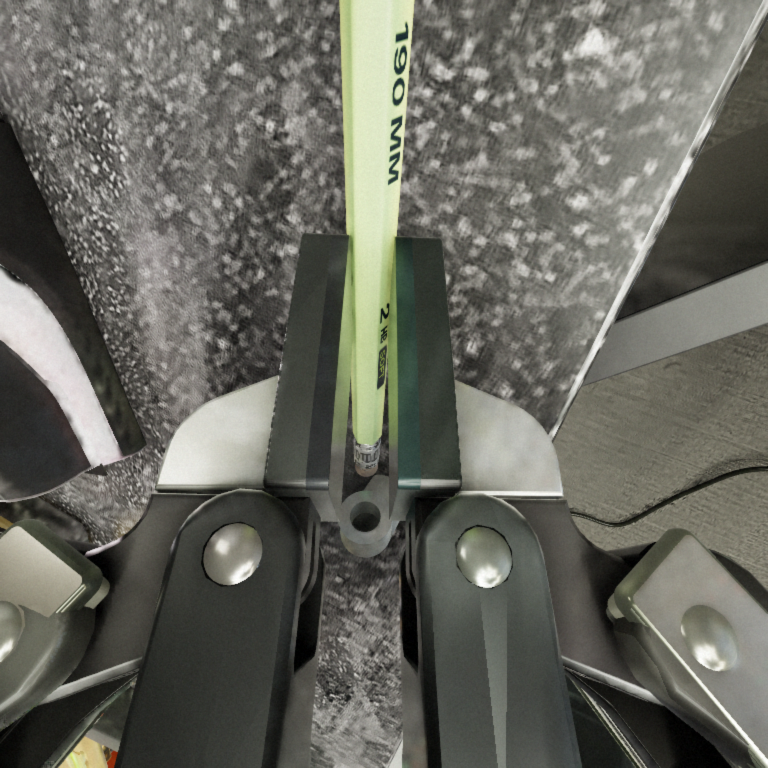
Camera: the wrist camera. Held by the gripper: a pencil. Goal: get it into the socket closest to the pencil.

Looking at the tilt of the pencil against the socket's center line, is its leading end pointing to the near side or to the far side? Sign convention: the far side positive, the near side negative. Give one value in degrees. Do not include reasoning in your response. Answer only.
-1

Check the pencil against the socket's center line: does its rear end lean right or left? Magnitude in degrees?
1° right

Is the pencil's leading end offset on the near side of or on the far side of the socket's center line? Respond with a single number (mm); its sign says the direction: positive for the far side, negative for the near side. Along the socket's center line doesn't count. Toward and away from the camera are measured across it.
+9.4

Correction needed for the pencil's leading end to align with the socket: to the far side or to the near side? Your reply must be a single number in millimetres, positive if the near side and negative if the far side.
+9.4
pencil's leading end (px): (366, 467)
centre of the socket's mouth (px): (365, 516)
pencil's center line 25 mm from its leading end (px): (367, 421)
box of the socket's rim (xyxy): [349, 501, 380, 531]
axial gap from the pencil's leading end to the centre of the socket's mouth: 15.5 mm
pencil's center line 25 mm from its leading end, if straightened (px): (365, 423)
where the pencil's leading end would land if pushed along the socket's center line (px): (367, 487)
